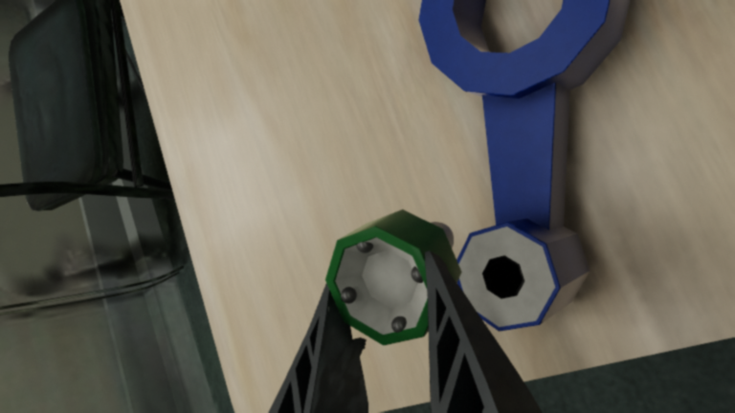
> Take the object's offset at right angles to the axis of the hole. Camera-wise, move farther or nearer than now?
Nearer

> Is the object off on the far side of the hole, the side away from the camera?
Yes

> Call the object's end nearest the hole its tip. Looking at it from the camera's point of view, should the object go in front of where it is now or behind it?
front

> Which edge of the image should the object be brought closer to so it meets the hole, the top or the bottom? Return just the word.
bottom

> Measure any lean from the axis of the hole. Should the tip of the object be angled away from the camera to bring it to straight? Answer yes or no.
no

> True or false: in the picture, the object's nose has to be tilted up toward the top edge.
False
